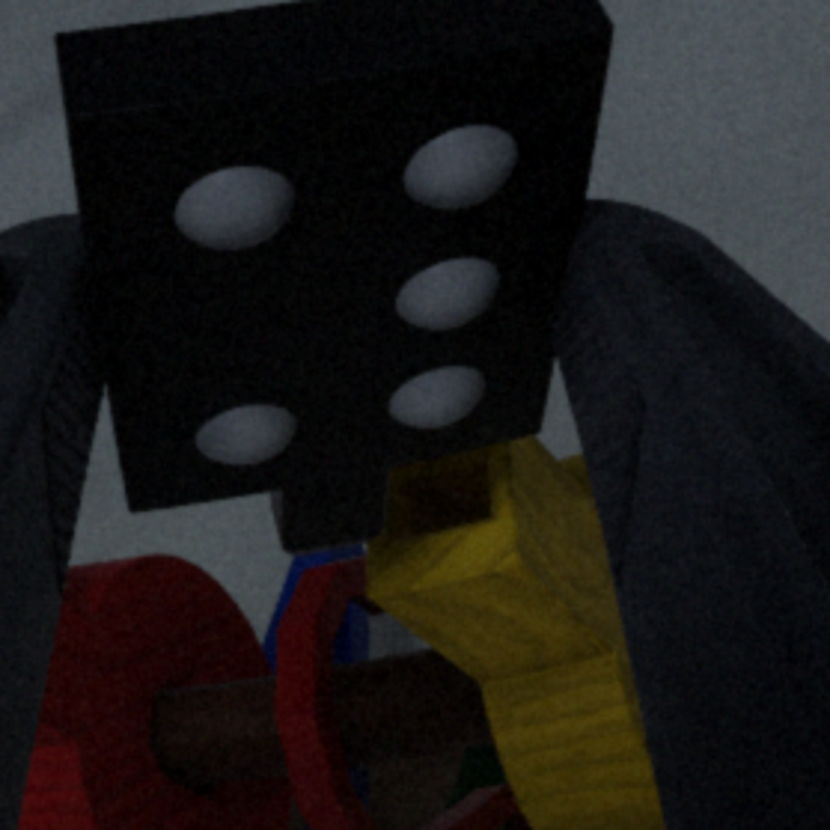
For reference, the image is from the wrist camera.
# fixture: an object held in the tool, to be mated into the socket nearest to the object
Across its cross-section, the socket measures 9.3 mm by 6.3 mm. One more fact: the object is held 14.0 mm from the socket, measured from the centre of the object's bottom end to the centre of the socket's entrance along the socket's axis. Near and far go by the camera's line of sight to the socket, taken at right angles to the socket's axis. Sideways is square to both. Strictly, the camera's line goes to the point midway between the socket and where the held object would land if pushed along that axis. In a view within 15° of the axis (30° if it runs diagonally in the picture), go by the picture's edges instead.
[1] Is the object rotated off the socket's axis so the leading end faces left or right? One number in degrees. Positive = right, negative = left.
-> -22
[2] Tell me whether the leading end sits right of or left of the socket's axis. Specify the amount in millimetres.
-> left, 8.8 mm
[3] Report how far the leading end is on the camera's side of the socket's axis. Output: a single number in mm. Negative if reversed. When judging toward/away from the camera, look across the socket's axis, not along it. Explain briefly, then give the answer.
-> Leading end at (326, 535), socket at (436, 496)
Gap along the axis ≈ 14.0 mm
Pushed straight in, it lands at (400, 596)
Its miss has a component of 47.6 px toward the camera
Scale that way ≈ 9.07 px/mm
Offset = 47.6 / 9.07 = 5.2 mm
=> 5.2
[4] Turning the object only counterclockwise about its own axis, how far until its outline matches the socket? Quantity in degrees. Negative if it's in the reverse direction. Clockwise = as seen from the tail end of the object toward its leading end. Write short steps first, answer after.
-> Across its leading end, its midline runs from (283, 543) to (369, 526)
Matched to the socket, that would run from (282, 534) to (371, 535)
So it's rolled about 14° counterclockwise
=> -14
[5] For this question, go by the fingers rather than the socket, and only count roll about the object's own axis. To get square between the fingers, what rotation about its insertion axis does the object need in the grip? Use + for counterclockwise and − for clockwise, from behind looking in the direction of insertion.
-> -13°
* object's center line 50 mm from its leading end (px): (334, 122)
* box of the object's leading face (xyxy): [277, 507, 376, 564]
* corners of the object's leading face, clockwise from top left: (277, 523), (363, 507), (376, 546), (288, 564)
